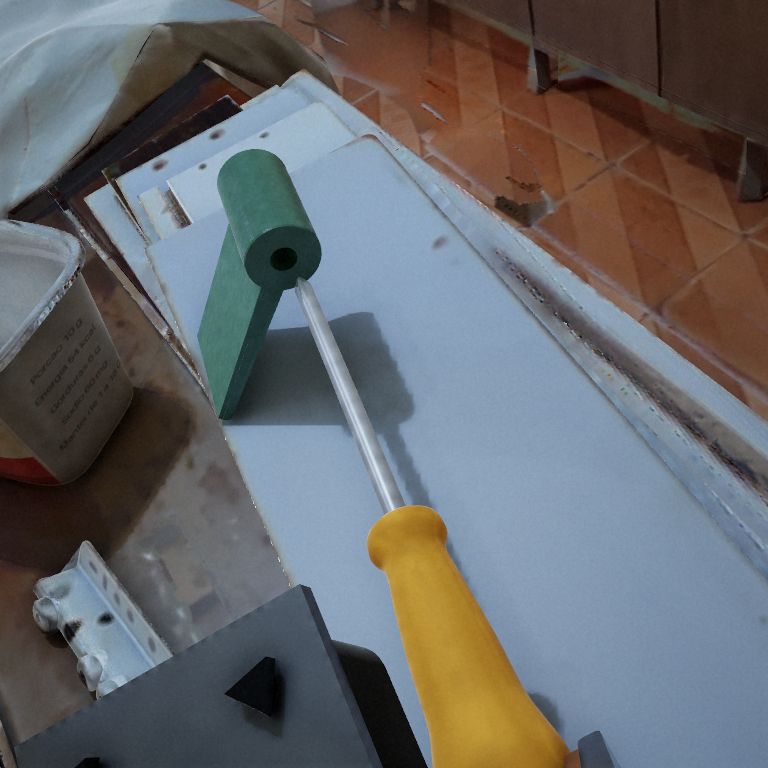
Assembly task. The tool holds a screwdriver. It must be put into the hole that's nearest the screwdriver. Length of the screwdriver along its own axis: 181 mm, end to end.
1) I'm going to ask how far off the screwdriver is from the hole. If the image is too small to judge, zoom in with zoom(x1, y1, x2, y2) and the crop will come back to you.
zoom(200, 220, 350, 370)
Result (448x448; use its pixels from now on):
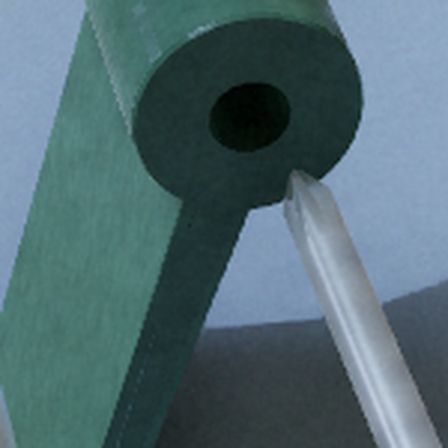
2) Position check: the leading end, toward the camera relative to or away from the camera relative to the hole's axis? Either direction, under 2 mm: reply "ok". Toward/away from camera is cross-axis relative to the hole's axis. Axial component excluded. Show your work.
Leading end at (294, 171), hole at (250, 117)
Gap along the axis ≈ 3.5 mm
Pushed straight in, it lands at (285, 148)
Its miss has a component of 41.9 px away from the camera
Scale that way ≈ 8.64 px/mm
Offset = 41.9 / 8.64 = 4.8 mm
Answer: away
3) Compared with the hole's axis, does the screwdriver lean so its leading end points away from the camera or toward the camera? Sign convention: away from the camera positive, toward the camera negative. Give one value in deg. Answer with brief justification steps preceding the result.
Leading end at (294, 171)
30 mm back along its center line: (379, 377)
If it were straight, that would be at (380, 382)
The difference has a component of 4.0 px toward the camera
At about 8.56 px/mm, that's 4.0 / 8.56 = 0.5 mm
Its tail end leans asin(0.5 / 30) = 1° that way, so its leading end points away from the camera
Answer: 1
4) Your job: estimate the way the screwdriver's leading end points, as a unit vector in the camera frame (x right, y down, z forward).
[-0.31, -0.66, 0.68]
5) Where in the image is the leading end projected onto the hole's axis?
(259, 139)
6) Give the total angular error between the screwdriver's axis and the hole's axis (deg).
1
